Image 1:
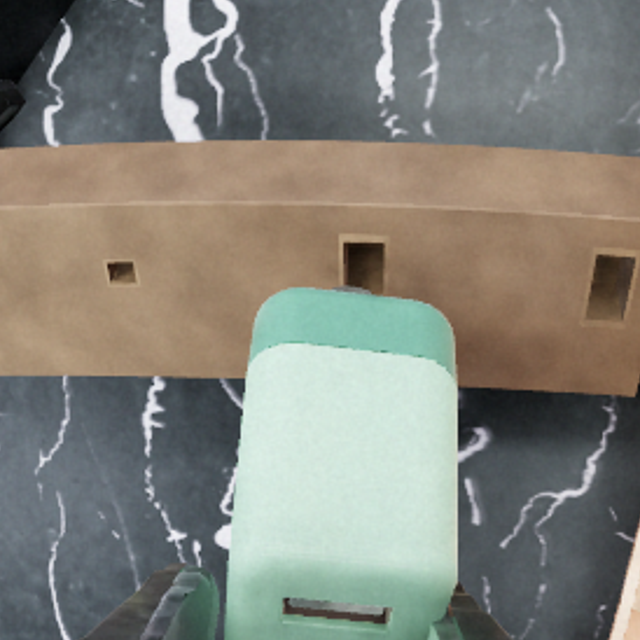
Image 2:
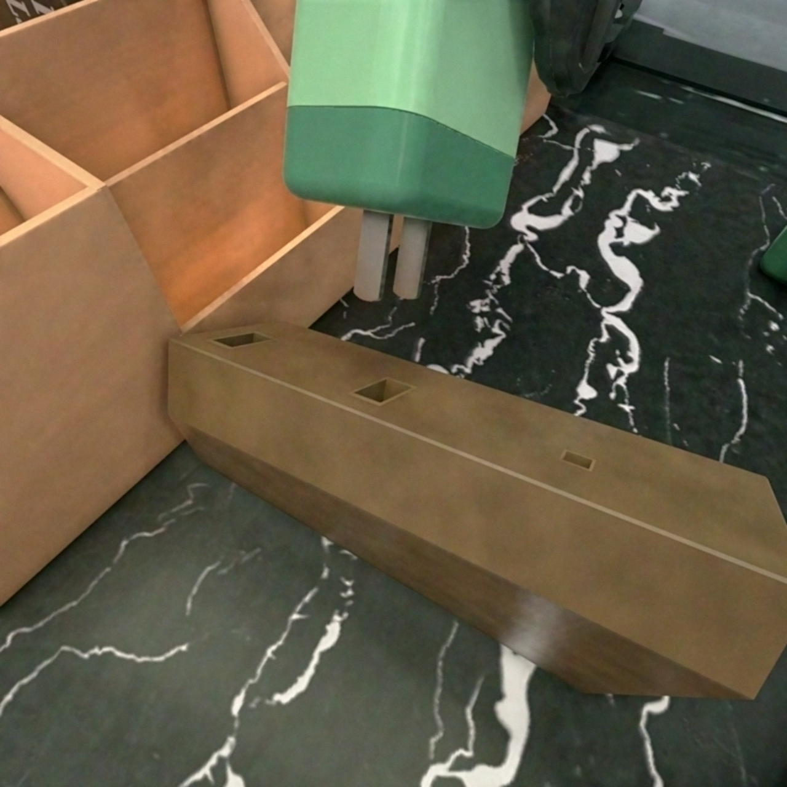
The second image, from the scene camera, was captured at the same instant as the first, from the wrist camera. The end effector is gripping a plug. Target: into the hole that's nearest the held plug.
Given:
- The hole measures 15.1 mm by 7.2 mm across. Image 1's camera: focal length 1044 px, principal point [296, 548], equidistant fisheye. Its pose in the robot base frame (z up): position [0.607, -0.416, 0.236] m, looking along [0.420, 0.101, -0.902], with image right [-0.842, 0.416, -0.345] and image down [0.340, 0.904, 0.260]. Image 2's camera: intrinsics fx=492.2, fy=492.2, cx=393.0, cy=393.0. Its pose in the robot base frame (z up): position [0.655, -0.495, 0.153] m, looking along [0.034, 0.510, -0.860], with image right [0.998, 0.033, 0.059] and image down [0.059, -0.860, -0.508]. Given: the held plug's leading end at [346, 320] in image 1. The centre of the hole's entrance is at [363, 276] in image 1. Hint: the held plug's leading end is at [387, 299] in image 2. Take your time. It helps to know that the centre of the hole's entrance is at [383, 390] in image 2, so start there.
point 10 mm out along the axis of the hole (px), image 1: [361, 311]
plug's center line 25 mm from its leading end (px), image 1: [340, 435]
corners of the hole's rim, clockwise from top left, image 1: [343, 241], [384, 243], [383, 308], [344, 307]
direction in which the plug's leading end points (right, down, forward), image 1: [0.07, -0.80, 0.59]
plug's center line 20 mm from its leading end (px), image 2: [402, 192]
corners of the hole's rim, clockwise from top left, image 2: [353, 392], [386, 378], [412, 387], [380, 402]
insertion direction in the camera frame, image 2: [-0.17, 0.92, 0.35]
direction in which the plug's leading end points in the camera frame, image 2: [-0.15, 0.93, 0.33]
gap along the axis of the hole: 22.2 mm
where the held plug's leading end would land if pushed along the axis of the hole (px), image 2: [370, 401]
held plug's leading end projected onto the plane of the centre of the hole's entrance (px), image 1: [354, 237]

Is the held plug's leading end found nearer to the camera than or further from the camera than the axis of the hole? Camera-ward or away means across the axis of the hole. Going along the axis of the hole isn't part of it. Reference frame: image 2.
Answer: nearer

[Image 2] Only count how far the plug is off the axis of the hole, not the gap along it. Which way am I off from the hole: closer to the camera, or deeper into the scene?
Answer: Closer to the camera.

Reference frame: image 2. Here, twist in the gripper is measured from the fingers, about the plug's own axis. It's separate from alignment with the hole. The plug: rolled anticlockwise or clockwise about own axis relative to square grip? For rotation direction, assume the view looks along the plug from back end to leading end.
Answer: clockwise

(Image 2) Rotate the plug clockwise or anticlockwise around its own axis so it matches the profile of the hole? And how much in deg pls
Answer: 8° anticlockwise

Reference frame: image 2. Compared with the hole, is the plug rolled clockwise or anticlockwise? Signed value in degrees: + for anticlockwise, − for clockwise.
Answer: -8

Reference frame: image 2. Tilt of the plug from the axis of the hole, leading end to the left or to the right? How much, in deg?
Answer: 1° right

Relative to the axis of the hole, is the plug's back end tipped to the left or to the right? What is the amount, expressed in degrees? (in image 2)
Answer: 1° left

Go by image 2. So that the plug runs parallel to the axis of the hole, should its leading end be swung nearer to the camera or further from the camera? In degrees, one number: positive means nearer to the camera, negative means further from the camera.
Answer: -1

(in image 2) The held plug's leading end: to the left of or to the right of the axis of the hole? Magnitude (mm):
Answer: 2.5 mm left

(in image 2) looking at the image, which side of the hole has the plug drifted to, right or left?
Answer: left

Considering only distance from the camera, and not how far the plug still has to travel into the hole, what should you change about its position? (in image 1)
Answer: Move it farther from the camera

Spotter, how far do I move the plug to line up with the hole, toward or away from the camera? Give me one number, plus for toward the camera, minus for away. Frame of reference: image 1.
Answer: -8.4 mm

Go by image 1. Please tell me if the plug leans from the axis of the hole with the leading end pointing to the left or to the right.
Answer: left

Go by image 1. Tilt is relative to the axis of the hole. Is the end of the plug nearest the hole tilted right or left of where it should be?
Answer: left
